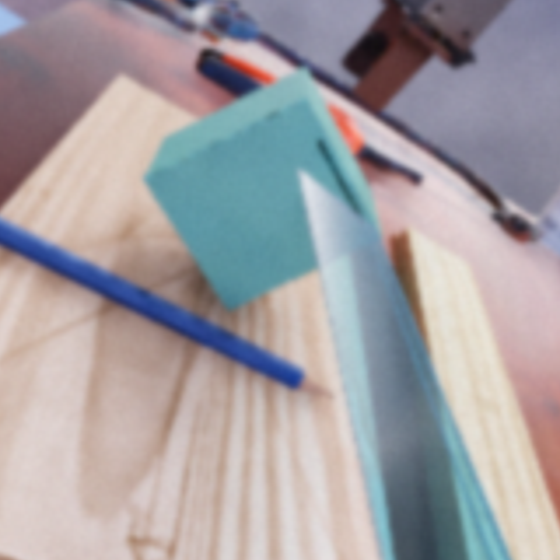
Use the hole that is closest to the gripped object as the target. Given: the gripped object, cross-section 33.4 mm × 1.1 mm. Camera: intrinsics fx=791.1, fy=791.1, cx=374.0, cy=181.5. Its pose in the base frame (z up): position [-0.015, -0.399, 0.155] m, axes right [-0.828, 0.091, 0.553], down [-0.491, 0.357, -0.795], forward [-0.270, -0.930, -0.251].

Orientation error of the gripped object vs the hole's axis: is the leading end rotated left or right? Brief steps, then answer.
Leading end at (337, 200)
50 mm back along its center line: (360, 270)
If it were straight, that would be at (347, 272)
The difference has a component of 13.4 px right
At about 3.83 px/mm, that's 13.4 / 3.83 = 3.5 mm
Its rear end leans asin(3.5 / 50) = 4° that way, so its leading end points left
Final answer: left
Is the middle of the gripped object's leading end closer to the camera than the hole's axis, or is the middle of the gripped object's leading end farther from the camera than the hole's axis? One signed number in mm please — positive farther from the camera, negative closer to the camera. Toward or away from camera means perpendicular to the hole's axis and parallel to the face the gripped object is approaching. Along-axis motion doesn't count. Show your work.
Leading end at (337, 200), hole at (342, 183)
Gap along the axis ≈ 14.8 mm
Pushed straight in, it lands at (335, 183)
Its miss has a component of 0.9 px closer to the camera
Scale that way ≈ 2.76 px/mm
Offset = 0.9 / 2.76 = 0.3 mm
Final answer: -0.3
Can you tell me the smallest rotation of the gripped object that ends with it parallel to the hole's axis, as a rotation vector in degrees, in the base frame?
[-3, 0, -3]
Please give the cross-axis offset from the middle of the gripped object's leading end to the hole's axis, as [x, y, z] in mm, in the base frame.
[-1.9, 0.0, 1.2]
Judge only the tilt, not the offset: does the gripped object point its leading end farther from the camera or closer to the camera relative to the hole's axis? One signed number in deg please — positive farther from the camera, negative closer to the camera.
0
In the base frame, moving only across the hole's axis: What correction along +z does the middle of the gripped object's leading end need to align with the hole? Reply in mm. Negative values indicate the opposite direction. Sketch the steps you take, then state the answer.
Move right ≈ 2.2 mm, along [-0.76, 0.00, 0.64]
Move farther from the camera ≈ 0.3 mm, along [-0.64, 0.00, -0.76]
z: 2.2 × 0.64 + 0.3 × -0.76 = 1.2 mm
Final answer: 1.2
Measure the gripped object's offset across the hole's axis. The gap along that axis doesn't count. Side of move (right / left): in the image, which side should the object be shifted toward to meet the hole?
Right
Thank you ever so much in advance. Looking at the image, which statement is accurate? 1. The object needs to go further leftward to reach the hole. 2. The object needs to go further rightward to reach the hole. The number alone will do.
2
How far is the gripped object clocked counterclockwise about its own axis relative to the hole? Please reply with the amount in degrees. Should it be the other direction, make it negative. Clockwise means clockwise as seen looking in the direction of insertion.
22
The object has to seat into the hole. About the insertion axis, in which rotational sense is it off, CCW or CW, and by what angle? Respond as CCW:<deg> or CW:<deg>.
CCW:22
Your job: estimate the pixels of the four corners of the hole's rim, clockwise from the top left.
(316, 142), (321, 139), (366, 223), (362, 225)
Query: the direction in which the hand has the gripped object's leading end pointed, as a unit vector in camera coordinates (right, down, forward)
[-0.16, -0.34, 0.93]
